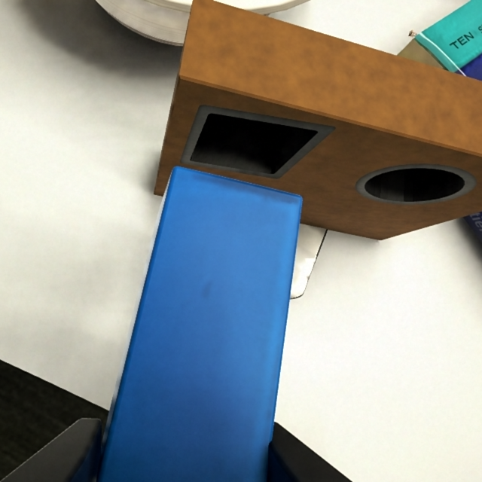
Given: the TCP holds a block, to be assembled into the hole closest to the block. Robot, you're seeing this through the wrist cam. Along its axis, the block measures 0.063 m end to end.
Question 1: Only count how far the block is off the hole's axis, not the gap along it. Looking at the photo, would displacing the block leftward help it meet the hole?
No

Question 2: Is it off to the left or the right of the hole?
left

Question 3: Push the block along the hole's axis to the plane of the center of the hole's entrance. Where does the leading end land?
(233, 113)

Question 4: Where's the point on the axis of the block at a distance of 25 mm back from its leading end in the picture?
(200, 298)

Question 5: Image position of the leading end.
(220, 202)

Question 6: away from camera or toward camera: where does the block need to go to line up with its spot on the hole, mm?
away from camera, 19 mm

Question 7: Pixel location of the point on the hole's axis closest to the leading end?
(235, 224)

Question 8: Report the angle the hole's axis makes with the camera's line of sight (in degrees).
63.7

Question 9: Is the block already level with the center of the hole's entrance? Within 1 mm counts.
no

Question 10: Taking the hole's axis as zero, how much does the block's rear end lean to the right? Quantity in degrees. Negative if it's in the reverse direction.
-3.1

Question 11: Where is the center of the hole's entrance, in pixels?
(245, 147)

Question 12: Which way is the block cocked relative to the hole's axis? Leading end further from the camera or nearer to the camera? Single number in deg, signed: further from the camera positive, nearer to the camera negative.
4.6

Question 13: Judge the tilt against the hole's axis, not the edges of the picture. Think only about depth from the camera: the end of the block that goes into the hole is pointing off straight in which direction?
Away from the camera
